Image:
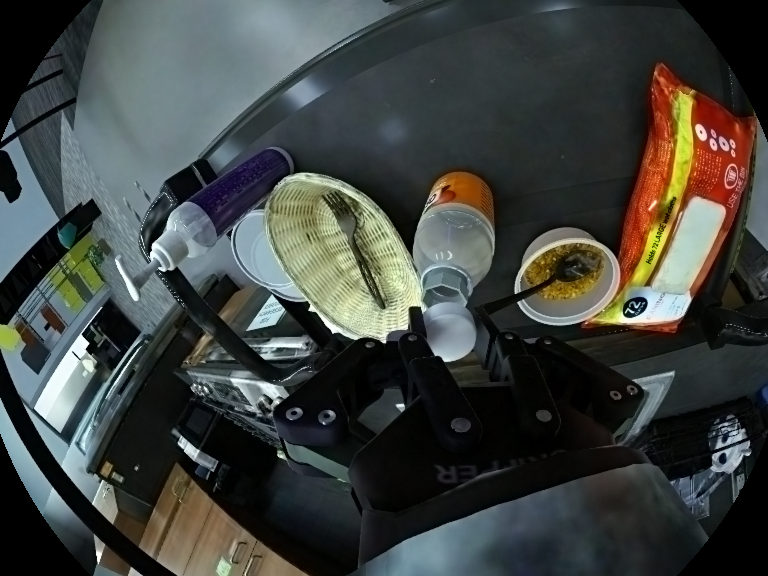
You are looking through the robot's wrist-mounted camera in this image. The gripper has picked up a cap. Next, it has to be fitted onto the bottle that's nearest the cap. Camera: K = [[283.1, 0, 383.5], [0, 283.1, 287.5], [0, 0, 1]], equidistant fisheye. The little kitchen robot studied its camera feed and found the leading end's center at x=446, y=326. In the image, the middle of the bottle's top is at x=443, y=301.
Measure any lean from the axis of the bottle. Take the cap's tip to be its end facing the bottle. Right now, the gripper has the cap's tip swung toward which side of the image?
Left

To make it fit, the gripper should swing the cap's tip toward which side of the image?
Right

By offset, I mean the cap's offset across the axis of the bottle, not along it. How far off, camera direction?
10.0 mm too far from the camera.

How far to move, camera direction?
10.0 mm toward the camera.

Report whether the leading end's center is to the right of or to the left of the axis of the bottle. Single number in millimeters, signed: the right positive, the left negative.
4.0

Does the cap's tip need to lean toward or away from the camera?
It needs to lean toward the camera.

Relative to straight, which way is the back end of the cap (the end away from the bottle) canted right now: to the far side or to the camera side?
Camera side
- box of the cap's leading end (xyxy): [417, 301, 473, 348]
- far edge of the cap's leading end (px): x=443, y=348
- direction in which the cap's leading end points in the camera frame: [0.09, -0.47, 0.88]
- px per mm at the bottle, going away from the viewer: 1.2
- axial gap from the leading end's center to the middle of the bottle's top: 10.2 mm
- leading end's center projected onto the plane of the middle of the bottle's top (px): x=448, y=313
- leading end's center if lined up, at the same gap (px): x=441, y=314
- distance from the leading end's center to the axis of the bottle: 10.8 mm
